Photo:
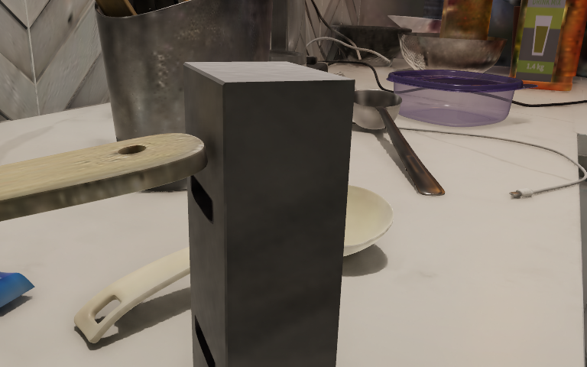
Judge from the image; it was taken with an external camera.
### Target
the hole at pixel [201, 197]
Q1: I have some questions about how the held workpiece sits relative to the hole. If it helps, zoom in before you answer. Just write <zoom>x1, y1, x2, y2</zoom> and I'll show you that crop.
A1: <zoom>10, 0, 290, 280</zoom>
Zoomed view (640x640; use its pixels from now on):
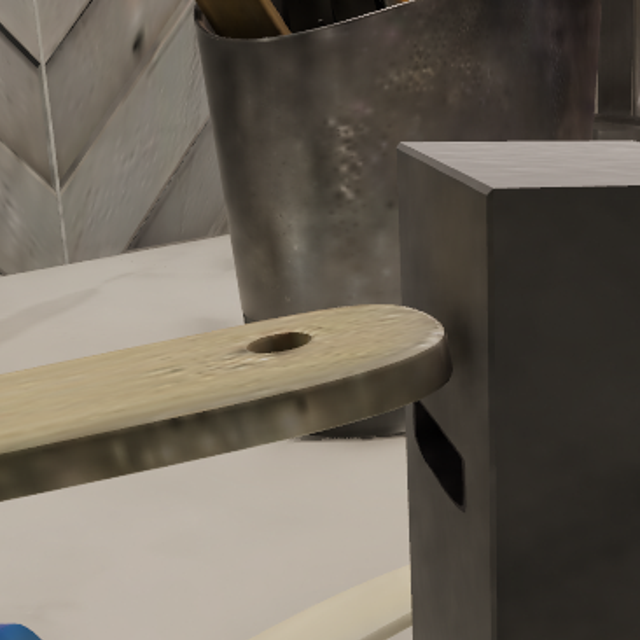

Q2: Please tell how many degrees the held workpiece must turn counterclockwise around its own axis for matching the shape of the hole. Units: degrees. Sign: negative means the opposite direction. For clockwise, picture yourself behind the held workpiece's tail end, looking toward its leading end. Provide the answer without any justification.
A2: 2

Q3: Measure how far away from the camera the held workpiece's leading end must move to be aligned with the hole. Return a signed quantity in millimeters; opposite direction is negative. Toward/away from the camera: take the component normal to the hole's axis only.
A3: 16.2

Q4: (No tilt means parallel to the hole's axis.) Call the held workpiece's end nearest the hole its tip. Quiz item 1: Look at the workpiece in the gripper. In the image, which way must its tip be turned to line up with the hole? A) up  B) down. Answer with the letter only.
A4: B

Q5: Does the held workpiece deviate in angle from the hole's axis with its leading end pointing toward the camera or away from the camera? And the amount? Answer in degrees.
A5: Away, 1 degree

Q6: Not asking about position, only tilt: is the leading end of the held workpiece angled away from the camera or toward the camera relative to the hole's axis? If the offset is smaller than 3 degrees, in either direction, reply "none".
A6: none

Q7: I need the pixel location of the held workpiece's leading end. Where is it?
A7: (441,340)

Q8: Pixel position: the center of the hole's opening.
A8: (437,451)

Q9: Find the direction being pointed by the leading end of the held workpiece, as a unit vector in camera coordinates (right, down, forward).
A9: [0.89, -0.25, 0.37]

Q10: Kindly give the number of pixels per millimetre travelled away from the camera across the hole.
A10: 1.6

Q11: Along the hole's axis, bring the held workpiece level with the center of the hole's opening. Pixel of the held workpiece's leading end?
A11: (455,339)
